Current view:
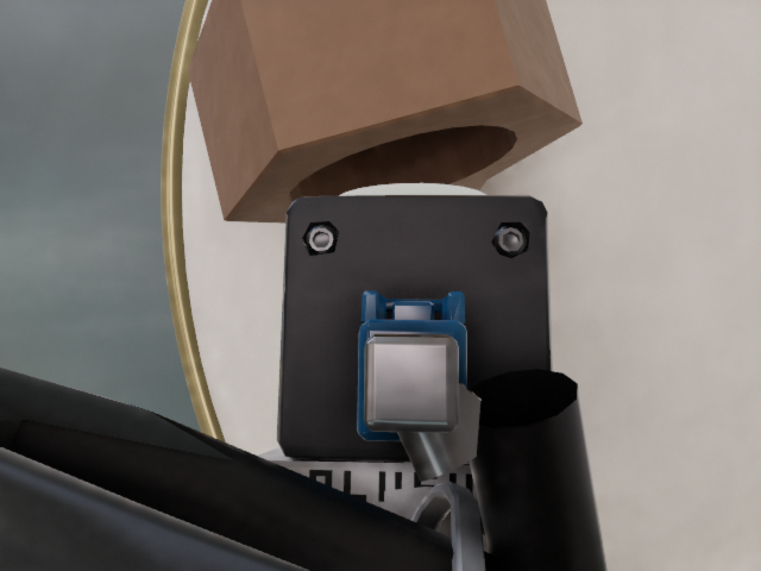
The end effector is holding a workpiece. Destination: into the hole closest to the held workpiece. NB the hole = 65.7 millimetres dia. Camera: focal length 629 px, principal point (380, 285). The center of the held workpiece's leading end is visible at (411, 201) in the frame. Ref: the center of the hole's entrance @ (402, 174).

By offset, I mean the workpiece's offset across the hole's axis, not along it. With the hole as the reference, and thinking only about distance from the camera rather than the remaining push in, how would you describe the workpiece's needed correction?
Closer to the camera
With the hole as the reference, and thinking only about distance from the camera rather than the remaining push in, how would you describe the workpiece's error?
Further from the camera than the target
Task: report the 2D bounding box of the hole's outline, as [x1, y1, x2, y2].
[287, 125, 517, 211]
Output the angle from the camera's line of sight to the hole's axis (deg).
76
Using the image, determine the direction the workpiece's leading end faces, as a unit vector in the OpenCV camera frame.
[0.00, -1.00, 0.08]
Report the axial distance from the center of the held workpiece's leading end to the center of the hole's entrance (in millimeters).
6.1
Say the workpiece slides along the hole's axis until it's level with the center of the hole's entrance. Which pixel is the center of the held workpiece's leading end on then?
(406, 182)
